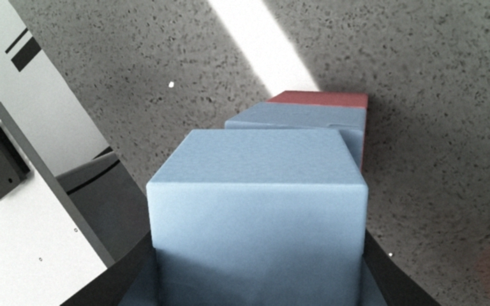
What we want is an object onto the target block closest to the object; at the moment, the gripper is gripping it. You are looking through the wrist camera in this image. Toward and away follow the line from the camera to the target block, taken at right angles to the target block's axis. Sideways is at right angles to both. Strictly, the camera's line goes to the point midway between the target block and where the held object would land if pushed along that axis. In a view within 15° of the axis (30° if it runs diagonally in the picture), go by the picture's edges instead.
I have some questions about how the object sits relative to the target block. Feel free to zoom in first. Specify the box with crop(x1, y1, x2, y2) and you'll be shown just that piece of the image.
crop(160, 20, 430, 290)
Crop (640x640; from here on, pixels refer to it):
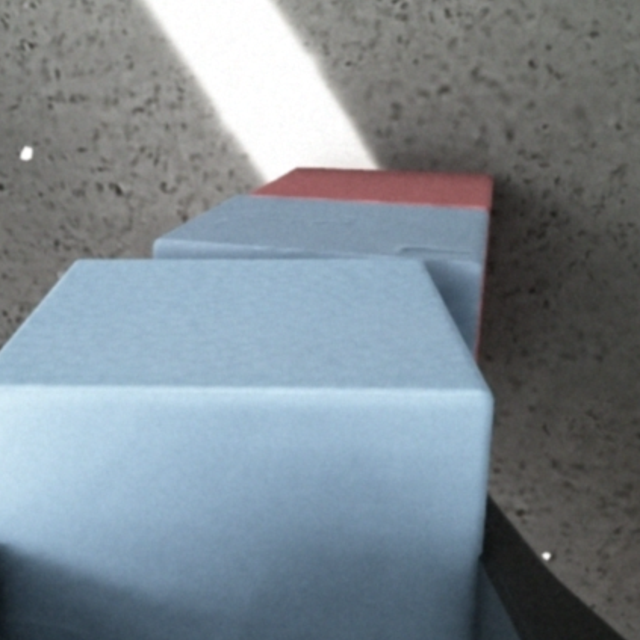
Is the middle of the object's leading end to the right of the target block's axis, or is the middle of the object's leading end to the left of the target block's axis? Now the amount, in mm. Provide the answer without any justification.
Left, 6.5 mm
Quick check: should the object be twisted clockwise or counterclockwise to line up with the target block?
clockwise
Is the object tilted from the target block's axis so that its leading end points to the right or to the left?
Left
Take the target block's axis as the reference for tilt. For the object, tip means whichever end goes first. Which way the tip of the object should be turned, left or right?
It should be turned to the right.
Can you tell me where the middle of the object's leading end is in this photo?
(247, 420)
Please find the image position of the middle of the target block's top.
(302, 403)
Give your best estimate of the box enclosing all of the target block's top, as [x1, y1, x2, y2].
[150, 237, 485, 570]
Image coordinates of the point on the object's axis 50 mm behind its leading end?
(229, 597)
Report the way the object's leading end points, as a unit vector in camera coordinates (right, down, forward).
[0.09, -0.31, 0.95]
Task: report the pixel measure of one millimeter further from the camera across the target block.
5.2
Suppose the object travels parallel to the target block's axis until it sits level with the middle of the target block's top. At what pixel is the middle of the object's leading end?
(262, 398)
